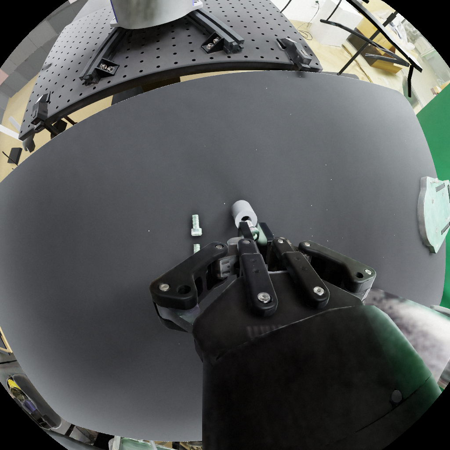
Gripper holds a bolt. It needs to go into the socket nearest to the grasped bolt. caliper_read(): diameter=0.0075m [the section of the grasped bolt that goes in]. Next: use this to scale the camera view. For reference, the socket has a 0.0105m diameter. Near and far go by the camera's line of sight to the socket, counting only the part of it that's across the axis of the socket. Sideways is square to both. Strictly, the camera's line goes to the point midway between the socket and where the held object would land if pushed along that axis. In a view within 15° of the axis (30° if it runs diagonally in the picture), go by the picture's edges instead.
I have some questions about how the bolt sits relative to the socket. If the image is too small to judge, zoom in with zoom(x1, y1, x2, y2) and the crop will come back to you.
zoom(200, 180, 300, 280)
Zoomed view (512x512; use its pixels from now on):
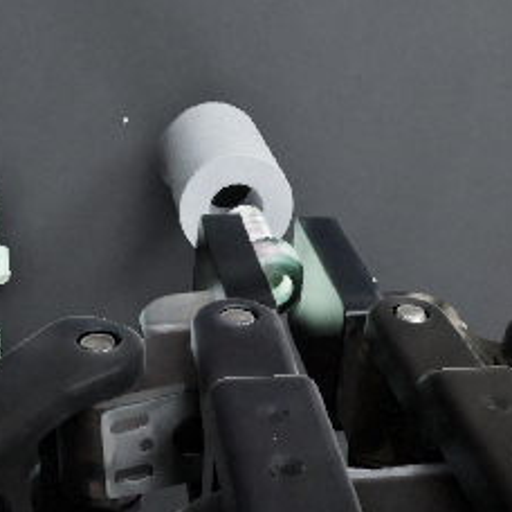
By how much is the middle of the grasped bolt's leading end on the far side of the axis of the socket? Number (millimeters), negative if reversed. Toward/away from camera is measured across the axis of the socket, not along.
2.5
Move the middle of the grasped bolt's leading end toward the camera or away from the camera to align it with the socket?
Toward
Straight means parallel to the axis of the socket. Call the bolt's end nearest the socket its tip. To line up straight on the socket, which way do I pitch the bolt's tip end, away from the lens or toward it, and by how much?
Away from the lens, 6°
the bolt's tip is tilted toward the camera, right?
yes
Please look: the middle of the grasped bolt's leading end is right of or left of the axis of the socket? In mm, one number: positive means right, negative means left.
0.3
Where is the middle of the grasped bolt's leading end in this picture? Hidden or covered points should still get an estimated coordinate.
(243, 223)
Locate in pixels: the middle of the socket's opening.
(236, 209)
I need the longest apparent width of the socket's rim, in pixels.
56
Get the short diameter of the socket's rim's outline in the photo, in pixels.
51
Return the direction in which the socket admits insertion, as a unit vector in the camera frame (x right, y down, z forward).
[-0.05, -0.39, 0.92]
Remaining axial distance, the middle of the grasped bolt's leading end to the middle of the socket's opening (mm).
1.5 mm
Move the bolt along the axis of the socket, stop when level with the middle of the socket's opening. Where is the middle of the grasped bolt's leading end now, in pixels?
(242, 220)
